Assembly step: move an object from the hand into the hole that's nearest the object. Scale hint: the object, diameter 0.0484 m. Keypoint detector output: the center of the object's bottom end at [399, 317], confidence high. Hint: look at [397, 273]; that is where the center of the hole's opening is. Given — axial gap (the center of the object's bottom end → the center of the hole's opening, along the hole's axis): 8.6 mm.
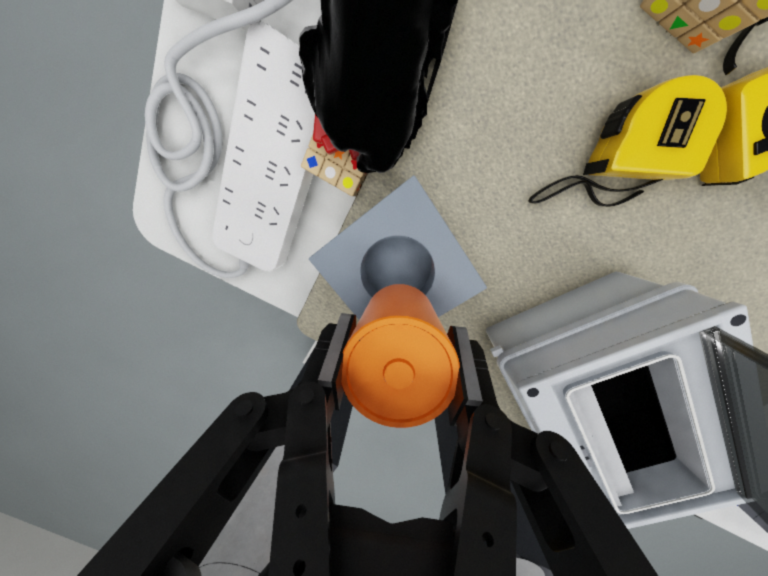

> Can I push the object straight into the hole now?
No. Swing the object's tail end 10° away from the camera, pivoting on its leading end. Shift the object 3.2 mm left and 30.1 mm towards the camera. Then guide it straight in.
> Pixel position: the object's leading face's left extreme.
[366, 315]
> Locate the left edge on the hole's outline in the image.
[360, 271]
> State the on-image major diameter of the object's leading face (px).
68
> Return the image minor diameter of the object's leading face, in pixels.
65
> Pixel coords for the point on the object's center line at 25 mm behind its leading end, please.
[399, 328]
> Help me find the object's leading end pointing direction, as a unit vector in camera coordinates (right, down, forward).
[0.06, -0.17, 0.98]
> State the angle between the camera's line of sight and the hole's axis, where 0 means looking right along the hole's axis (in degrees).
16
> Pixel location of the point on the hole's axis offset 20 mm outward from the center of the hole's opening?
[396, 282]
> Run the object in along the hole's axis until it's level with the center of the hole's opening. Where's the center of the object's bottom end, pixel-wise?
[399, 312]
